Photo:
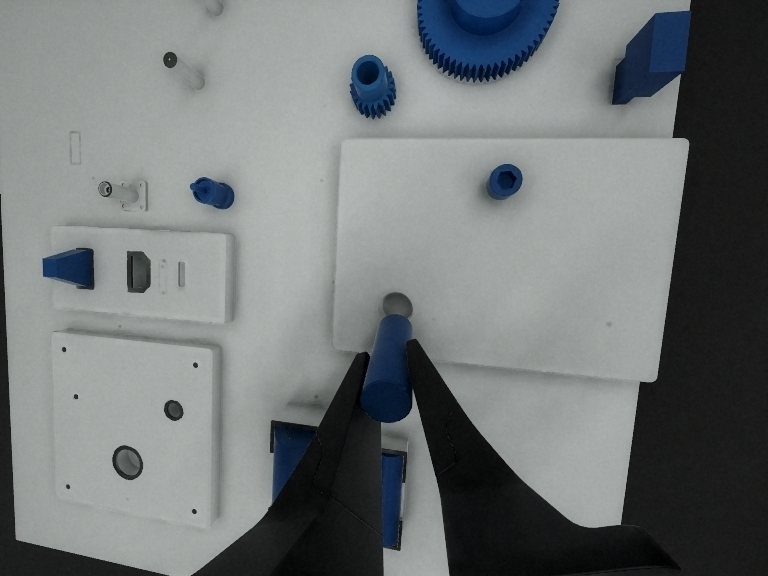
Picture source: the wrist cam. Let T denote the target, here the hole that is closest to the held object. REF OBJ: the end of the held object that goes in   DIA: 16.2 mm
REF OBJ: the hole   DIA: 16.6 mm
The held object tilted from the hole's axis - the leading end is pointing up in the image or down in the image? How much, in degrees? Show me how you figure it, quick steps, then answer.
Leading end at x=395, y=329
30 mm back along its center line: x=390, y=365
If it were straight, that would be at x=386, y=346
The difference has a component of 19.8 px down in the image
At about 2.67 px/mm, that's 19.8 / 2.67 = 7.4 mm
Its rear end leans asin(7.4 / 30) = 14° that way, so its leading end points up in the image
Answer: 14 deg up

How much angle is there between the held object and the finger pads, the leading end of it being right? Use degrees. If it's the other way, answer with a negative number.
1

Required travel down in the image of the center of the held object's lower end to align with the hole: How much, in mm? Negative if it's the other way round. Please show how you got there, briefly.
Leading end at x=395, y=329, hole at x=395, y=309
Gap along the axis ≈ 8.6 mm
Pushed straight in, it lands at x=397, y=325
Its miss has a component of 16.6 px down in the image
Scale that way ≈ 2.01 px/mm
Offset = 16.6 / 2.01 = 8.3 mm
Answer: -8.3

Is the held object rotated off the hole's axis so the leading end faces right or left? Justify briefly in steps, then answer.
Leading end at x=395, y=329
30 mm back along its center line: x=390, y=365
If it were straight, that would be at x=386, y=346
The difference has a component of 3.5 px right
At about 2.7 px/mm, that's 3.5 / 2.7 = 1.3 mm
Its rear end leans asin(1.3 / 30) = 2° that way, so its leading end points left
Answer: left
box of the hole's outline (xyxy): [378, 292, 412, 326]
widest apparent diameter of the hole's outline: 34 px
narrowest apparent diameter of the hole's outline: 33 px
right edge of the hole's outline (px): x=412, y=309
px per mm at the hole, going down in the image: 2.0
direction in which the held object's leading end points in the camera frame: [0.10, -0.31, 0.94]
